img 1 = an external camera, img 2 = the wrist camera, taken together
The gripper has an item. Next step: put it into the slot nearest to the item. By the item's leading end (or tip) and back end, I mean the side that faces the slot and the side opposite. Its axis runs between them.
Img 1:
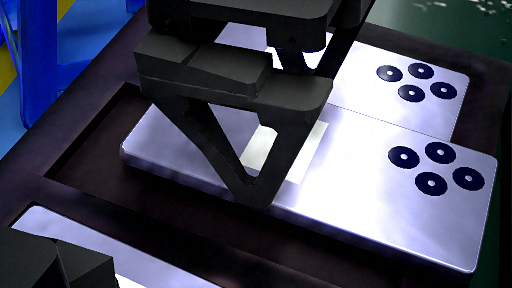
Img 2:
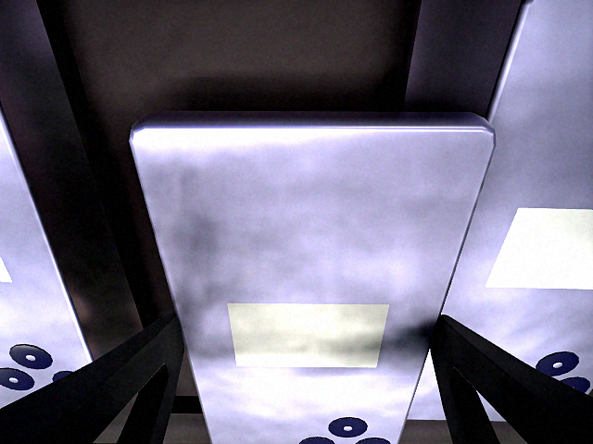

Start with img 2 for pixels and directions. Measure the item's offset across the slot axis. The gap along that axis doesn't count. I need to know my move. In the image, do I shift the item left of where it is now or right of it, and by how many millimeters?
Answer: Left of it, 19.3 mm
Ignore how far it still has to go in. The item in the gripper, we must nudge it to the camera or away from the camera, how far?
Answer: To the camera, 25.1 mm.
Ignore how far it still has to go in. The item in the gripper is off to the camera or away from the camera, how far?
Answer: Away from the camera, 25.1 mm.
